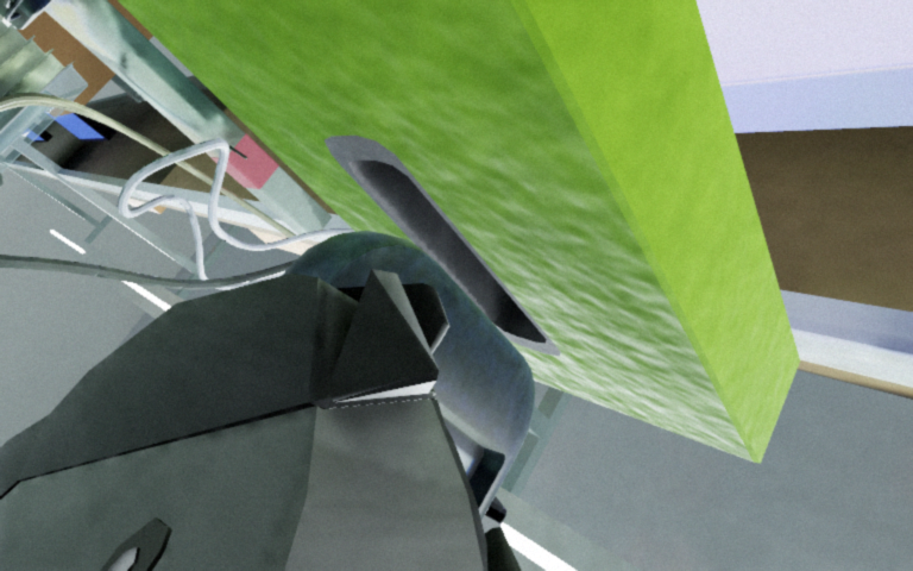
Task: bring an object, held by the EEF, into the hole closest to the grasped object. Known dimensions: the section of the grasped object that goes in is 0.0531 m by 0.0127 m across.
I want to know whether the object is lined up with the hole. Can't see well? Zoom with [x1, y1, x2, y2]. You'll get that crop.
[310, 0, 770, 460]
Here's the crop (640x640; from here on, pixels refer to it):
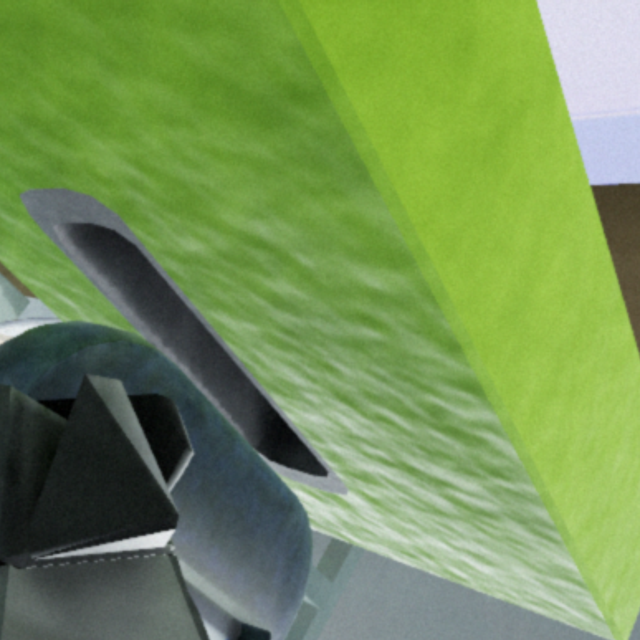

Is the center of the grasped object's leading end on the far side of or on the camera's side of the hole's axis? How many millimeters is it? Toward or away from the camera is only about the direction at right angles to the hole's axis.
12.6 mm to the camera's side

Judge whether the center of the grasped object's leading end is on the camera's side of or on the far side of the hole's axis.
Camera's side

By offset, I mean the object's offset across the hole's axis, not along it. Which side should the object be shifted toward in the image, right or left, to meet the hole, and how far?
Left, 4.6 mm

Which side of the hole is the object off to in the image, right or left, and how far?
Right, 4.6 mm

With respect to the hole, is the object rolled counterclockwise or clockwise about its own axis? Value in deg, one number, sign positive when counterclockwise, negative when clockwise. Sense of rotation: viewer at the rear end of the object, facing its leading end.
-1

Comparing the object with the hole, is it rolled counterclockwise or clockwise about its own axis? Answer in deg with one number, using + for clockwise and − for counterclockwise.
+1

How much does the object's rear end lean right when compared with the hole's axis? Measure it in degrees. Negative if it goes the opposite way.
0

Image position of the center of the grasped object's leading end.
(216, 421)

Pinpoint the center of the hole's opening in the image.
(206, 367)

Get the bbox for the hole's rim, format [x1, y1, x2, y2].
[40, 222, 337, 483]

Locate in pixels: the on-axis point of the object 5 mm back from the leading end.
(193, 457)

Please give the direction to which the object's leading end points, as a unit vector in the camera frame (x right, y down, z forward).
[0.52, -0.81, 0.29]

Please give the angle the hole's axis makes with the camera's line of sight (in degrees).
71

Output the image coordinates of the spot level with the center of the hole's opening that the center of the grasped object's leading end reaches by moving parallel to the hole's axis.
(255, 357)

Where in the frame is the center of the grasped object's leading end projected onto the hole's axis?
(170, 424)

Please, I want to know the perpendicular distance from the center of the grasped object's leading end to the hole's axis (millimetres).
13.4
